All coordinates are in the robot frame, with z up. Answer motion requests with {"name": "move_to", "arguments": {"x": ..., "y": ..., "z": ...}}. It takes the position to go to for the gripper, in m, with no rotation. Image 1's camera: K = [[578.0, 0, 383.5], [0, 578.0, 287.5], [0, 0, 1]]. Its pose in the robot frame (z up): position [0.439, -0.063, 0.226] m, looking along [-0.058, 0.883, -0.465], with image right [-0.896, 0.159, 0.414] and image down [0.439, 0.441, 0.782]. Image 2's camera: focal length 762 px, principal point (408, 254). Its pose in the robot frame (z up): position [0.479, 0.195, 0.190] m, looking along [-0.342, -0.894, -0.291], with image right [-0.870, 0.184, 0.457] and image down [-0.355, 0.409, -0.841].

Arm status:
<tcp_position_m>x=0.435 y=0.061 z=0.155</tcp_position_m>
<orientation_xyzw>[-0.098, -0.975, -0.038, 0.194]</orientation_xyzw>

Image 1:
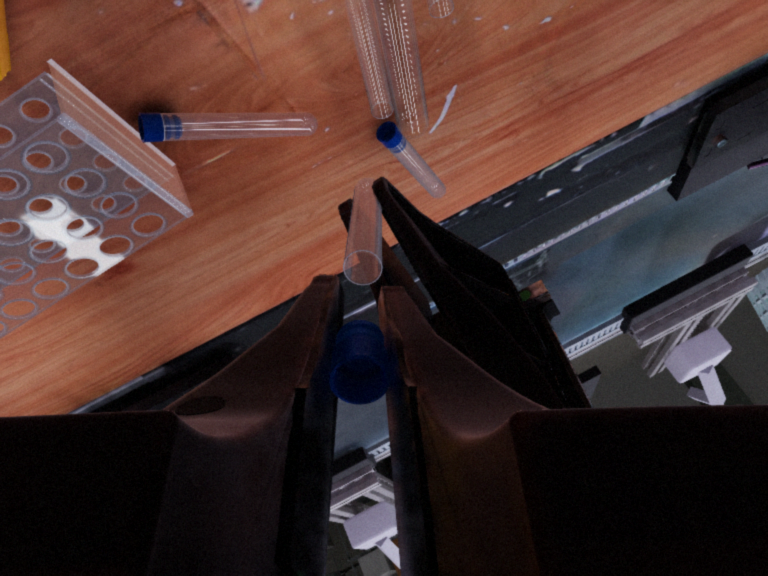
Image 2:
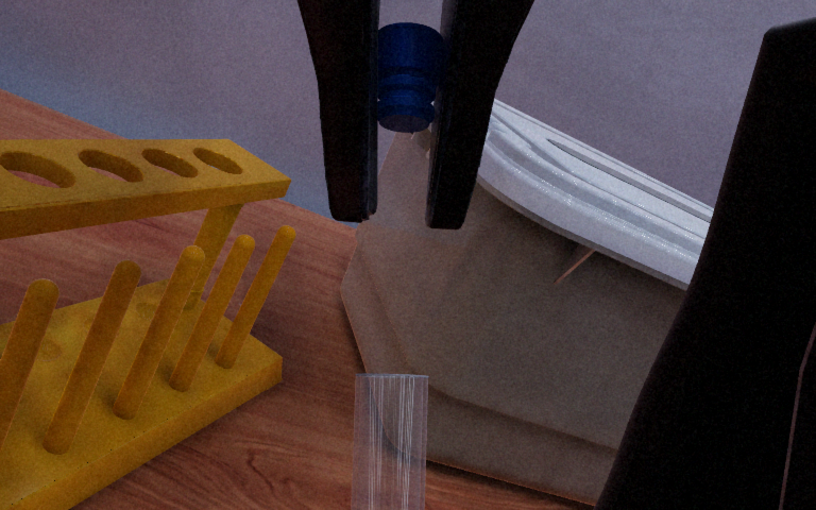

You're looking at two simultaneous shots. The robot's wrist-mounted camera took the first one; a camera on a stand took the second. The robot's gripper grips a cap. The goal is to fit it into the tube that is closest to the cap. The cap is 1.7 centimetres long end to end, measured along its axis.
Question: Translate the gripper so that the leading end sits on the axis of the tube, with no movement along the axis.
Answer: {"name": "move_to", "arguments": {"x": 0.438, "y": 0.065, "z": 0.157}}
